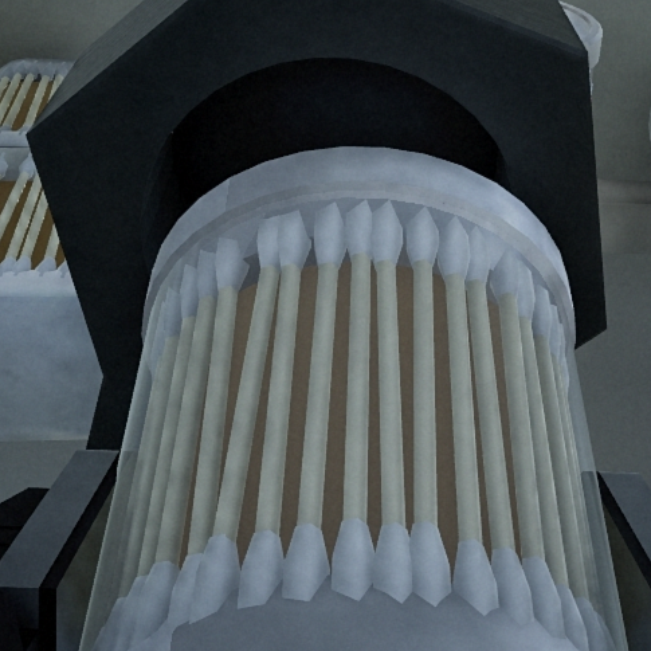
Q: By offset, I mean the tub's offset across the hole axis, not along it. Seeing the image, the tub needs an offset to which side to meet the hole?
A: The left

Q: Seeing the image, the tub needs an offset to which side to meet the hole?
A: The left

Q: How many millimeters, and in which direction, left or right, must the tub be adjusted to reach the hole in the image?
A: 4 mm, left

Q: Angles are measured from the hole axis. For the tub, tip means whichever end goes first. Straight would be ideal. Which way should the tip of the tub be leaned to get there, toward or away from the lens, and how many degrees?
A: Away from the lens, 13°

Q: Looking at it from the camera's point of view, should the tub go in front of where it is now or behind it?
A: front

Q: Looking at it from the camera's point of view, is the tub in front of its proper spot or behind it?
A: behind

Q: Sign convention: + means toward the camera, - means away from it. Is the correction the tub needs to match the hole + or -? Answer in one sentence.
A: The correction is +.
